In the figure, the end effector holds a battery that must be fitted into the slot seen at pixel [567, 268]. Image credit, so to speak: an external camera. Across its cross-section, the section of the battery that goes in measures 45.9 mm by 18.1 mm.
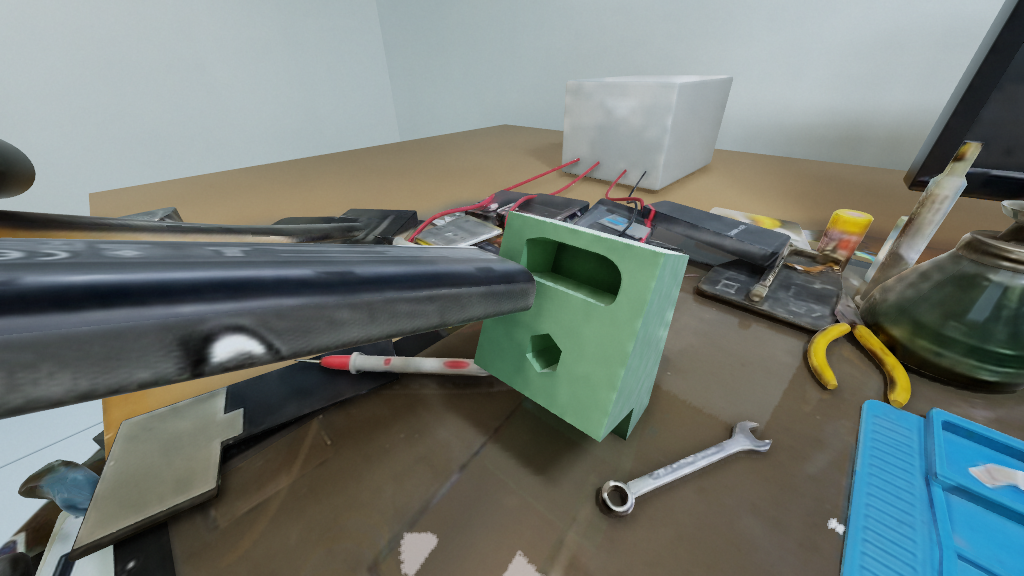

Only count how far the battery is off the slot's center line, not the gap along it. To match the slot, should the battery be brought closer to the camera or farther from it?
Closer
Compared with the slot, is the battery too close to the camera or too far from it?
Too far
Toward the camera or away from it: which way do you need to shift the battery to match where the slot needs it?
Toward
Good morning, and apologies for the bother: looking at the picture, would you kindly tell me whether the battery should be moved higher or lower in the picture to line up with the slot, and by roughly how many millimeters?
Higher, by 2.2 mm
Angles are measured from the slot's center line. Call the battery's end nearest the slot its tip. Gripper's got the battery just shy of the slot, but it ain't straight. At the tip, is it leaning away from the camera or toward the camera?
Toward
